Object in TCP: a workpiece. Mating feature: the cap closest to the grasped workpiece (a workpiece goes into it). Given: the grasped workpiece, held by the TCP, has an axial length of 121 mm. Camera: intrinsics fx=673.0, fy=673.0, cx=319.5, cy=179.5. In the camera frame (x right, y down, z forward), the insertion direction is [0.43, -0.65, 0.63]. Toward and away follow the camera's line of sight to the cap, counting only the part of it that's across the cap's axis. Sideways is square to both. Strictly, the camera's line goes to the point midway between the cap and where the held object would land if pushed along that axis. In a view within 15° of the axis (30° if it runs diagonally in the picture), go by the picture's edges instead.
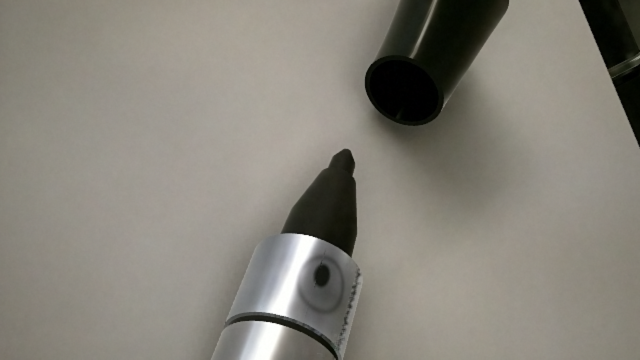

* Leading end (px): (347, 150)
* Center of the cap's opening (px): (403, 91)
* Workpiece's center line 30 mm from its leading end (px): (294, 307)
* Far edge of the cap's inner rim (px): (388, 114)
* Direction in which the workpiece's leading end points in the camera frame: [0.25, -0.71, 0.65]
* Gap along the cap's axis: 22.9 mm
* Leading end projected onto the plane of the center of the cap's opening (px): (398, 72)
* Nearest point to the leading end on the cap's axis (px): (353, 170)
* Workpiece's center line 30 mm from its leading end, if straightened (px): (254, 291)
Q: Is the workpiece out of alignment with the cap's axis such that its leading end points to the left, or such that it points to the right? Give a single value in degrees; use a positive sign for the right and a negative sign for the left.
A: -11
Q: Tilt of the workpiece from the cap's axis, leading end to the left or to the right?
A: Left
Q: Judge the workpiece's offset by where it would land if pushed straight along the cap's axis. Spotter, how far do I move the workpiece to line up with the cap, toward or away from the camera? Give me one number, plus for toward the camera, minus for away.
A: -3.2 mm
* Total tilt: 11 degrees
